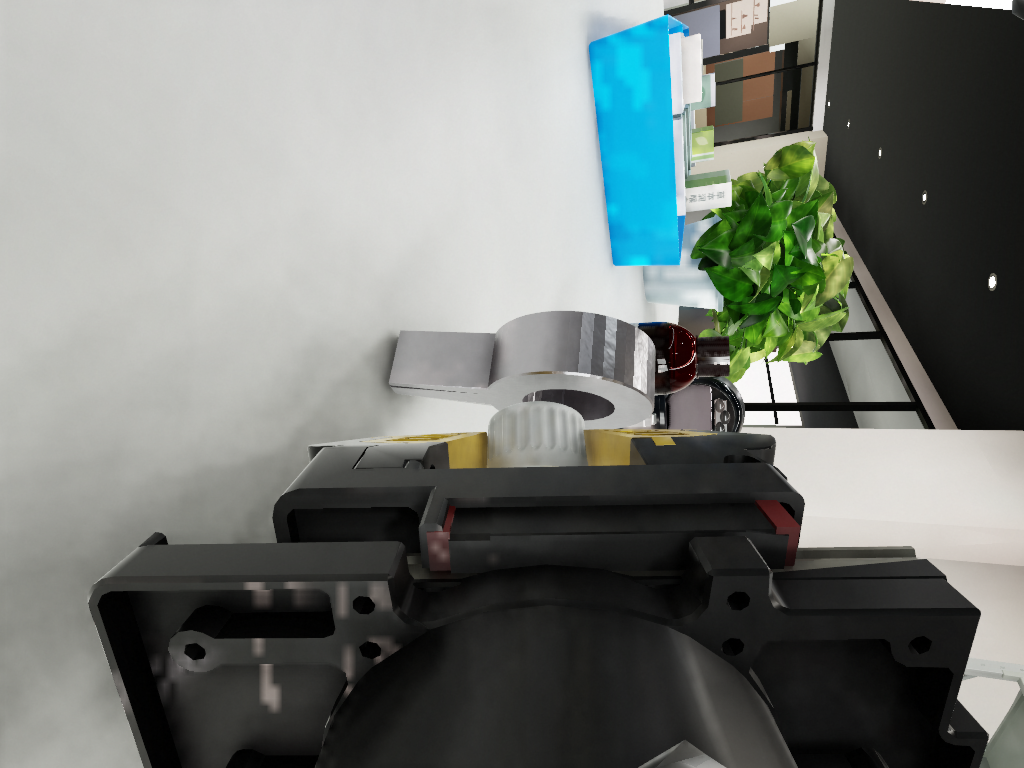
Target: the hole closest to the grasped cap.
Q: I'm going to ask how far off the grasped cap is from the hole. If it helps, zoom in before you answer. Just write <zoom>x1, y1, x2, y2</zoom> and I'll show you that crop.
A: <zoom>370, 280, 630, 540</zoom>
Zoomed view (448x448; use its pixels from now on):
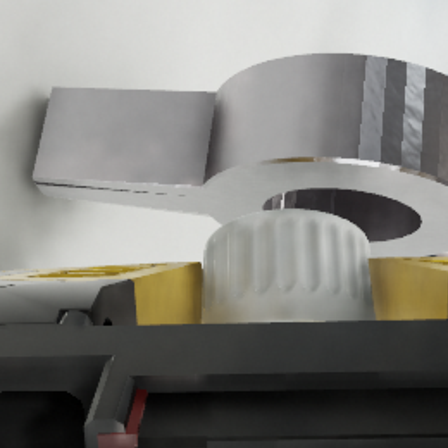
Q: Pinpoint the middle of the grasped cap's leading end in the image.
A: [286, 244]
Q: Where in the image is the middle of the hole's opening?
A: [341, 217]
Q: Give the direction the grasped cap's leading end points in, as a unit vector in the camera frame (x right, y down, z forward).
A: [-0.01, -0.86, 0.50]
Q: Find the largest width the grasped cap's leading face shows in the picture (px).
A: 164 px
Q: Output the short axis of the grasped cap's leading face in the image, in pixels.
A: 72 px
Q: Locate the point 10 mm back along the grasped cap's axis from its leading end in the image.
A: [288, 296]
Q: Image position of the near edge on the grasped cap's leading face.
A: [285, 204]
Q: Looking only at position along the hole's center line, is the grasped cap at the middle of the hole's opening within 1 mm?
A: no
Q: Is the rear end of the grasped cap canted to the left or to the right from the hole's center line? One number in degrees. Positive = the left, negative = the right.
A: -8
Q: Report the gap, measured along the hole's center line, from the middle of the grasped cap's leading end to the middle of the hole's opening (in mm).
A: 10 mm
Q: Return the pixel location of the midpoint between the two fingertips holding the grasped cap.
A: [284, 295]
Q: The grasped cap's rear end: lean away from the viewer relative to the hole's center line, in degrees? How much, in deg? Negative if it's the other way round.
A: -9
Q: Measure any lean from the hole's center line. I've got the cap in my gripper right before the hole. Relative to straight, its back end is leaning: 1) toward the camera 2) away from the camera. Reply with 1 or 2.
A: 1
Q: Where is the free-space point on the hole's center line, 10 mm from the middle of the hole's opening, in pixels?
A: [336, 267]
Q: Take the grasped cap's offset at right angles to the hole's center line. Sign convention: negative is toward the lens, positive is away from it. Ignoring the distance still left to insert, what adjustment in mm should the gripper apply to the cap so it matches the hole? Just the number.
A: 11
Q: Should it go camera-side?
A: No.
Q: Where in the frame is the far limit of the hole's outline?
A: [336, 241]
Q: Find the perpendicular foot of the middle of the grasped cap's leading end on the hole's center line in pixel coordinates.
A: [336, 267]
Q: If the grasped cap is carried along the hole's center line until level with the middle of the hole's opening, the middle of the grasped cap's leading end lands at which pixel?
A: [291, 191]
